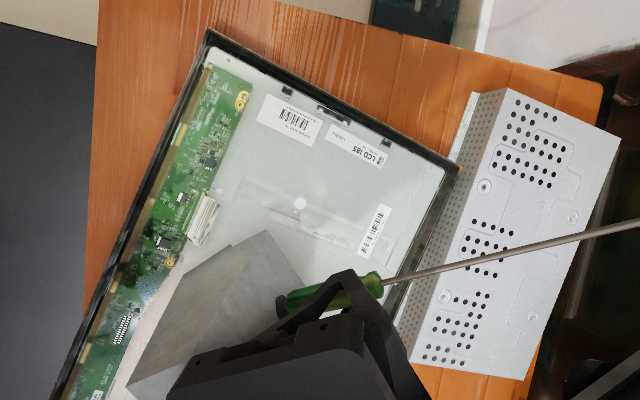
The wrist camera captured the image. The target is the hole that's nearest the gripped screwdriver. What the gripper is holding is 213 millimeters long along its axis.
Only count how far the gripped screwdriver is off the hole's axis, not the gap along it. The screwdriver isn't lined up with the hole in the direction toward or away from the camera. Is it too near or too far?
Too far
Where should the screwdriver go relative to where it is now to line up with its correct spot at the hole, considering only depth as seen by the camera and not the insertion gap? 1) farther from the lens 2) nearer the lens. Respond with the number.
2
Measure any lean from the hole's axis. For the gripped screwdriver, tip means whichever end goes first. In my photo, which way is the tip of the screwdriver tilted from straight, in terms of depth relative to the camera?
Away from the camera
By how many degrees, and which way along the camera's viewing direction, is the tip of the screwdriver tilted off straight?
4° away from the camera
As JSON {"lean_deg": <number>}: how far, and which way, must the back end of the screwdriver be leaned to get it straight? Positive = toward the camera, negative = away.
{"lean_deg": -4}
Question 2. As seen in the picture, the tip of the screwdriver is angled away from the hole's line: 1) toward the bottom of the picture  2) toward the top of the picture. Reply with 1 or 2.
2
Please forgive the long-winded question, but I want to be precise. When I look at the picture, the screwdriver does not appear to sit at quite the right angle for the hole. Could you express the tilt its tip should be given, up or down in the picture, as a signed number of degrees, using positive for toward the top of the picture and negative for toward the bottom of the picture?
-8°
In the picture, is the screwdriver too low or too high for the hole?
It's too high in the picture.
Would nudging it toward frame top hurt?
Yes
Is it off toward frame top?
Yes
